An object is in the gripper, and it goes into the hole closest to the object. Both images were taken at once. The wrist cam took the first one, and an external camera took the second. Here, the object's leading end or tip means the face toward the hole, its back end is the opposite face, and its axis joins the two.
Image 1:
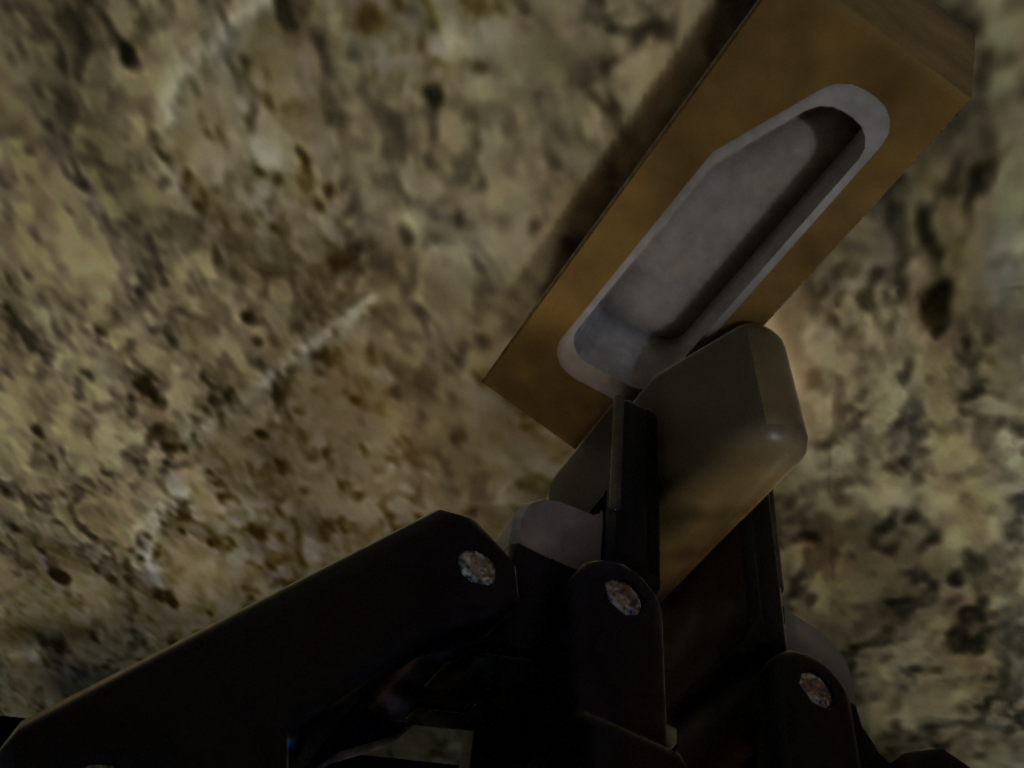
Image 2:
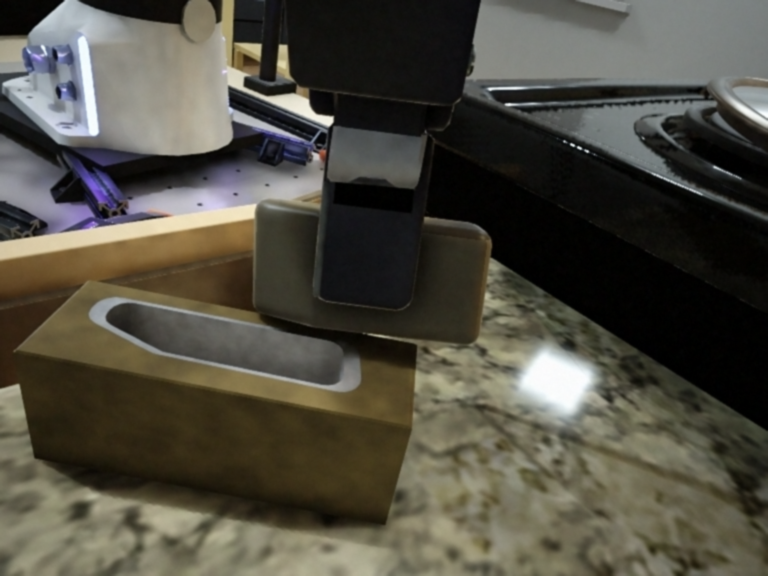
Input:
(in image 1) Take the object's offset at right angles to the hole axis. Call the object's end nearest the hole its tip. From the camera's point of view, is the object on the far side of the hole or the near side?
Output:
The far side
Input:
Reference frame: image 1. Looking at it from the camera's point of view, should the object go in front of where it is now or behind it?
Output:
front
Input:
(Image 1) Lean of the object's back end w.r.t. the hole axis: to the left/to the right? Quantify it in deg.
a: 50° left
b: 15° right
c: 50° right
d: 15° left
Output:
b
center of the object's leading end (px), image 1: (648, 435)
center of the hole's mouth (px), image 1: (705, 251)
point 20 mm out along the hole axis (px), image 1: (675, 314)
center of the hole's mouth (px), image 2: (224, 342)
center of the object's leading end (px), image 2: (362, 326)
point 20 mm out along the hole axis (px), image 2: (227, 266)
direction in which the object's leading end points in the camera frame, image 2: [-0.10, 0.95, 0.29]
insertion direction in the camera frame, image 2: [-0.17, 0.84, 0.52]
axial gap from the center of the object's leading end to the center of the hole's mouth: 3.6 mm
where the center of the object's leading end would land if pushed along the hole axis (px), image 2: (360, 338)
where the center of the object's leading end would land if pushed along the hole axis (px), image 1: (653, 423)
